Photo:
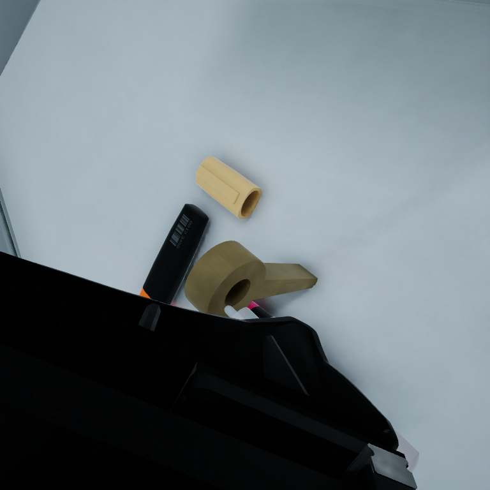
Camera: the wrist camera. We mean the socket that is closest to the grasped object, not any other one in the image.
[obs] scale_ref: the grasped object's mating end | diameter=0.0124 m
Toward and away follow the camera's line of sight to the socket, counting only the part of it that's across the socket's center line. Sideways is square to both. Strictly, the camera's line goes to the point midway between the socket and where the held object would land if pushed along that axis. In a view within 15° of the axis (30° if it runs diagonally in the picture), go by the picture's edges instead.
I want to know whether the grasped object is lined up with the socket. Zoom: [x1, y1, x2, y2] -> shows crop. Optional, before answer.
[160, 250, 270, 360]
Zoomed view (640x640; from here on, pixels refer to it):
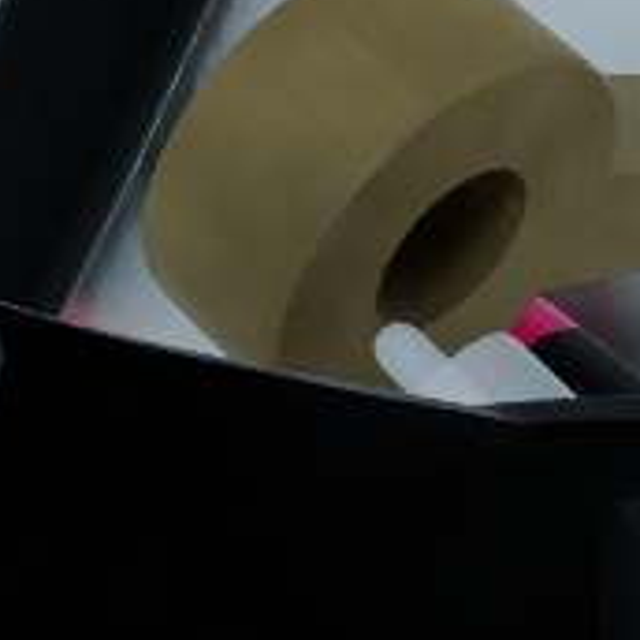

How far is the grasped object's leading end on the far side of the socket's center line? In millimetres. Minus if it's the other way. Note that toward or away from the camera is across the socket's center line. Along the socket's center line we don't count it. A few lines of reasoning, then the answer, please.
Leading end at (382, 331), socket at (453, 250)
Gap along the axis ≈ 0.4 mm
Pushed straight in, it lands at (379, 328)
Its miss has a component of 1.7 px nearer to the camera
Scale that way ≈ 6.07 px/mm
Offset = 1.7 / 6.07 = 0.3 mm
So: -0.3

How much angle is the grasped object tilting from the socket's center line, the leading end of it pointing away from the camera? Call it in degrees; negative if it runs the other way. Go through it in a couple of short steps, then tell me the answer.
Leading end at (382, 331)
10 mm back along its center line: (474, 421)
If it were straight, that would be at (473, 417)
The difference has a component of 3.7 px further from the camera
At about 5.64 px/mm, that's 3.7 / 5.64 = 0.7 mm
Its rear end leans asin(0.7 / 10) = 4° that way, so its leading end points nearer to the camera
So: -4

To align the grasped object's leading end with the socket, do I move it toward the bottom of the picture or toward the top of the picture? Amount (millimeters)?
Up, 7.9 mm

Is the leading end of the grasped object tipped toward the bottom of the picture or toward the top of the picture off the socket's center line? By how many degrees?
Up, 1°
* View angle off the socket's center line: 63°
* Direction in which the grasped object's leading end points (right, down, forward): [-0.68, -0.58, 0.45]
